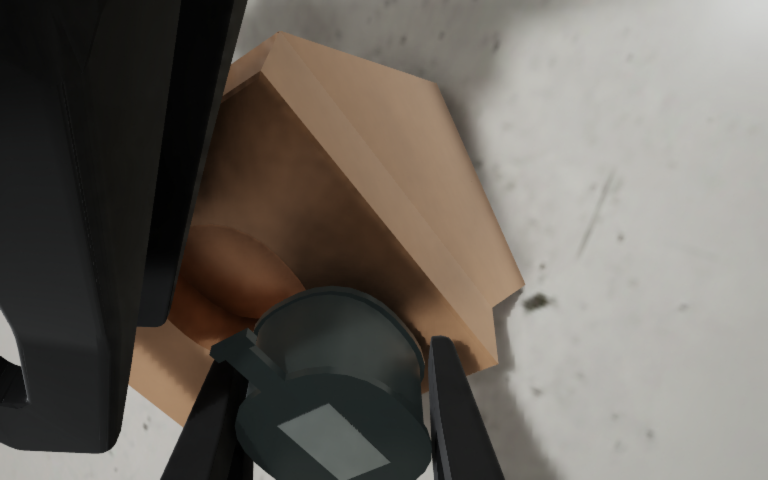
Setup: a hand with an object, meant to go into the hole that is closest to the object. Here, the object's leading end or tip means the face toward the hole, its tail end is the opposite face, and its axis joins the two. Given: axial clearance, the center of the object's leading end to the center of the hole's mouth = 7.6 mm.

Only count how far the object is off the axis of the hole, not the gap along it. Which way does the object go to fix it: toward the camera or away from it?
Toward the camera, 0.7 mm.
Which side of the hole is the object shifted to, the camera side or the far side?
The far side, 0.7 mm.
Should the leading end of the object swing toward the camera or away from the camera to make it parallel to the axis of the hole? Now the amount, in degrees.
Toward, 1°
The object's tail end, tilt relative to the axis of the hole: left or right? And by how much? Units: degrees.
Right, 3°
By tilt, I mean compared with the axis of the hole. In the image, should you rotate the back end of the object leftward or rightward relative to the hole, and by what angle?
Leftward, 3°
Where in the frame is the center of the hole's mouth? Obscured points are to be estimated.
(228, 297)
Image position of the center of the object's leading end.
(340, 353)
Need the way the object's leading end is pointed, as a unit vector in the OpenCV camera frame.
[-0.02, -0.60, 0.80]
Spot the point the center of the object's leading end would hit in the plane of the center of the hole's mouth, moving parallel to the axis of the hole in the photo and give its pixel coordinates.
(343, 325)
